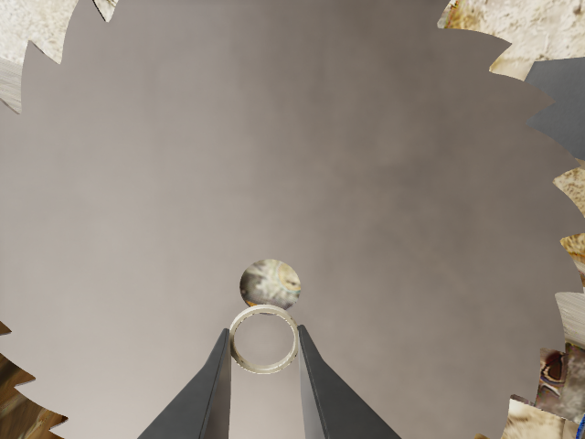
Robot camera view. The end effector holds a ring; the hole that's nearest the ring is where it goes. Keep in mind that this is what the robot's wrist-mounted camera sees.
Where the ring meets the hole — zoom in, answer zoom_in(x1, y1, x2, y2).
zoom_in(190, 210, 350, 370)
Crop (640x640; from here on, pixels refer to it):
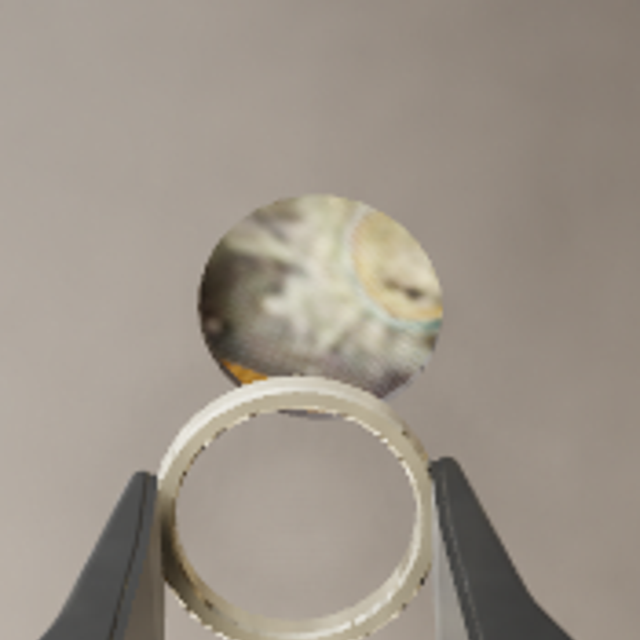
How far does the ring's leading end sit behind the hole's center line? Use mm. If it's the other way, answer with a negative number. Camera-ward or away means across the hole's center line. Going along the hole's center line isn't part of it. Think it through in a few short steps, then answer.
Leading end at (296, 509), hole at (319, 309)
Gap along the axis ≈ 36.5 mm
Pushed straight in, it lands at (324, 354)
Its miss has a component of 44.1 px away from the viewer
Scale that way ≈ 7.28 px/mm
Offset = 44.1 / 7.28 = 6.1 mm
Final answer: +6.1
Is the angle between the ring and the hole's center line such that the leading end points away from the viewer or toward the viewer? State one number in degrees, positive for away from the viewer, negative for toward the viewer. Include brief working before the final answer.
If it were straight, the ring would be seen about 31° from end-on
It's seen about 26° from end-on
Its back end leans 31 - 26 = 5° toward the viewer, so its leading end points away from the viewer
Final answer: +5
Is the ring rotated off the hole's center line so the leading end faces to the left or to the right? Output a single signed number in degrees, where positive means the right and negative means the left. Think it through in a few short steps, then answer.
Leading end at (296, 509)
10 mm back along its center line: (296, 554)
If it were straight, that would be at (287, 562)
The difference has a component of 7.6 px to the right
At about 9.88 px/mm, that's 7.6 / 9.88 = 0.8 mm
Its back end leans asin(0.8 / 10) = 5° that way, so its leading end points to the left
Final answer: -5
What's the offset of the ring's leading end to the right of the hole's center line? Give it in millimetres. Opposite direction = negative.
+1.6
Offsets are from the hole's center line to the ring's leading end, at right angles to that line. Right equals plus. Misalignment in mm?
1.6 mm
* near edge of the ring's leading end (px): (320, 376)
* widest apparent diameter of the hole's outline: 245 px
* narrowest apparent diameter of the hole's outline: 220 px
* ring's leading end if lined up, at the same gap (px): (291, 457)
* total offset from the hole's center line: 6.3 mm
